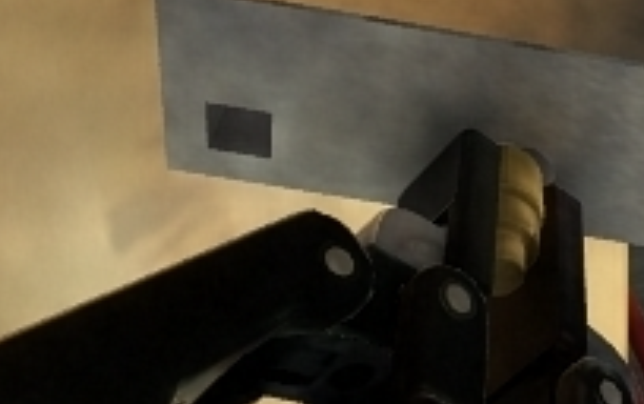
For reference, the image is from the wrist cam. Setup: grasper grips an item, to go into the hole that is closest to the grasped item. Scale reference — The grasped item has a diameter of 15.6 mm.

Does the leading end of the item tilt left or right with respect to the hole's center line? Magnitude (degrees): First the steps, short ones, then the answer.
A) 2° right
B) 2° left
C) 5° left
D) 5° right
Leading end at (497, 179)
20 mm back along its center line: (497, 257)
If it were straight, that would be at (483, 271)
The difference has a component of 12.0 px right
At about 6.3 px/mm, that's 12.0 / 6.3 = 1.9 mm
Its tail end leans asin(1.9 / 20) = 5° that way, so its leading end points left
Answer: C
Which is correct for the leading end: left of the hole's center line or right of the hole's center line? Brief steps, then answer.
Leading end at (497, 179), hole at (508, 175)
Gap along the axis ≈ 1.9 mm
Pushed straight in, it lands at (498, 171)
Its miss has a component of 10.9 px left
Scale that way ≈ 5.71 px/mm
Offset = 10.9 / 5.71 = 1.9 mm
Answer: Left
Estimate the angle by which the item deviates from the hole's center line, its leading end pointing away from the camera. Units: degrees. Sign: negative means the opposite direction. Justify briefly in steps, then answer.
Leading end at (497, 179)
20 mm back along its center line: (497, 257)
If it were straight, that would be at (483, 271)
The difference has a component of 13.1 px towards the camera
At about 4.07 px/mm, that's 13.1 / 4.07 = 3.2 mm
Its tail end leans asin(3.2 / 20) = 9° that way, so its leading end points away from the camera
Answer: +9
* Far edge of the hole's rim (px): (504, 206)
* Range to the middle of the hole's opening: 19.7 cm
